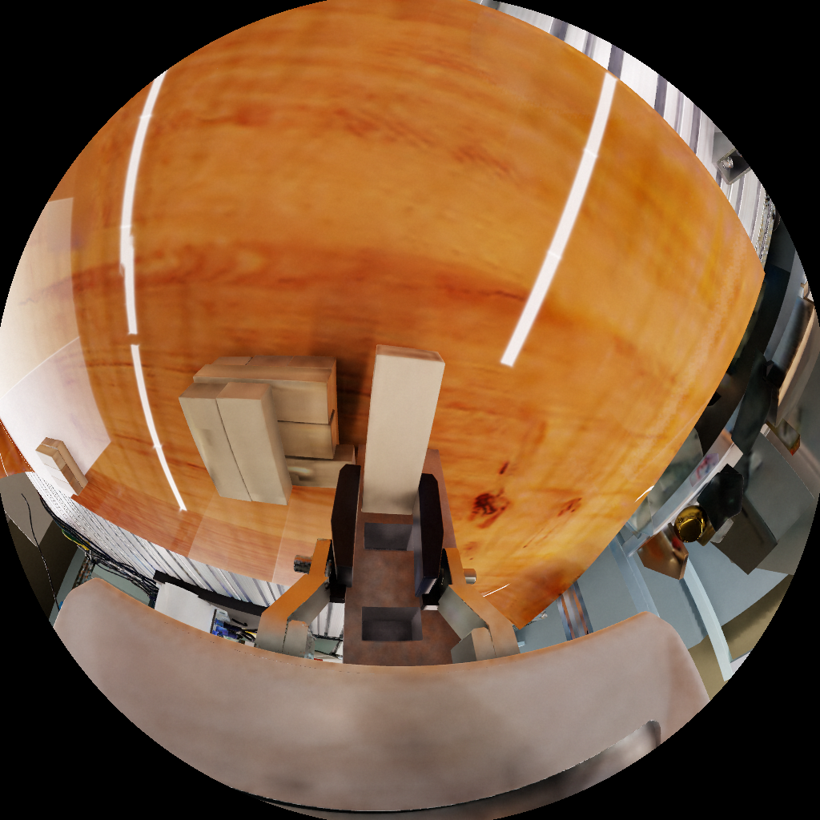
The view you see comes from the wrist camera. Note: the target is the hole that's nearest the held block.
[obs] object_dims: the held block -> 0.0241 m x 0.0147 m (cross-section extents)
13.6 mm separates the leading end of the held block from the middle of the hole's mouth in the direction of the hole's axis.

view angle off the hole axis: 30°
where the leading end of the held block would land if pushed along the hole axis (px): (384, 518)
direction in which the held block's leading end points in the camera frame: [-0.15, 0.88, 0.44]
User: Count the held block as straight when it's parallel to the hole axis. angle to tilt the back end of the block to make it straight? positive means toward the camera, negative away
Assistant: +8°
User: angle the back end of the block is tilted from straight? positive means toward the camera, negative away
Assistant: -8°
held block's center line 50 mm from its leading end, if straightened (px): (397, 422)
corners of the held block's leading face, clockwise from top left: (362, 491), (409, 494), (412, 515), (361, 512)
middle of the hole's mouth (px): (389, 536)
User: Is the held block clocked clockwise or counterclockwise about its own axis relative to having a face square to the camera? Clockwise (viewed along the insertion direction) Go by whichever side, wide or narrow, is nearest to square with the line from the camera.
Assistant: counterclockwise
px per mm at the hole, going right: 2.0
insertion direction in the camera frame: [-0.14, 0.82, 0.56]
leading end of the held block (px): (386, 503)
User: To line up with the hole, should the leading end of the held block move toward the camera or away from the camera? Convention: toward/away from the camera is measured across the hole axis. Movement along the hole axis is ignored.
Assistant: toward
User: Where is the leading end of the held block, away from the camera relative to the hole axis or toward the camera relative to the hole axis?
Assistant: away
